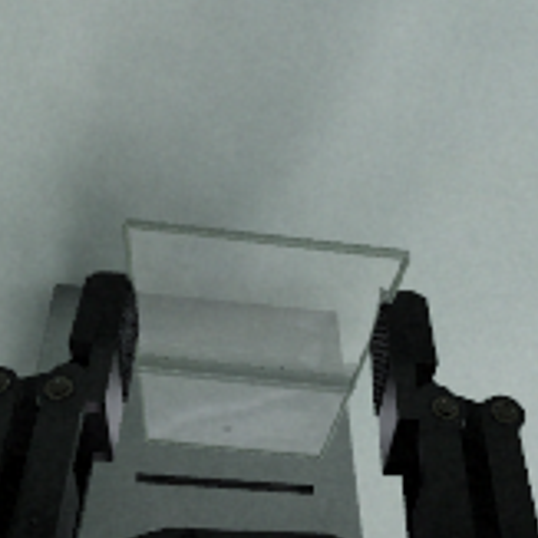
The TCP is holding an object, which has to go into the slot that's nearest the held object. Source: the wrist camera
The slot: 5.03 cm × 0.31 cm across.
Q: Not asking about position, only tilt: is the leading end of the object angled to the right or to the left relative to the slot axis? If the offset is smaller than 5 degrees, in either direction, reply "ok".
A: ok
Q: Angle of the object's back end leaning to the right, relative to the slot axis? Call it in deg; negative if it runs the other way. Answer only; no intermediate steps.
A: -1.3
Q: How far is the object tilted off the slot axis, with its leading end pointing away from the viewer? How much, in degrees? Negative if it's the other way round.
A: 17.8
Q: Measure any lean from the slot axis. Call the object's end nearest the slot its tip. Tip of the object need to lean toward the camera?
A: Yes
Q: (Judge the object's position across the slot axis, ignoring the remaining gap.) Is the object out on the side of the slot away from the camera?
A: Yes
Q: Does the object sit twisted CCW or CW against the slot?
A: It sits twisted 3.6° CW.
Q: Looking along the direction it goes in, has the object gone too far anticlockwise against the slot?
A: No
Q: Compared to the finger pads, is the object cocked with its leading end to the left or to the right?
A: Left
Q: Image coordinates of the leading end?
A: (234, 448)
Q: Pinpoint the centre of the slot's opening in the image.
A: (226, 483)
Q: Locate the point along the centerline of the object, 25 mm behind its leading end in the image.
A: (239, 415)
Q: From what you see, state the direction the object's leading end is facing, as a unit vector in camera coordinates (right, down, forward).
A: [-0.11, 0.50, 0.86]
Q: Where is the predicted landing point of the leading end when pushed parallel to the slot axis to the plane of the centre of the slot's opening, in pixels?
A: (227, 476)
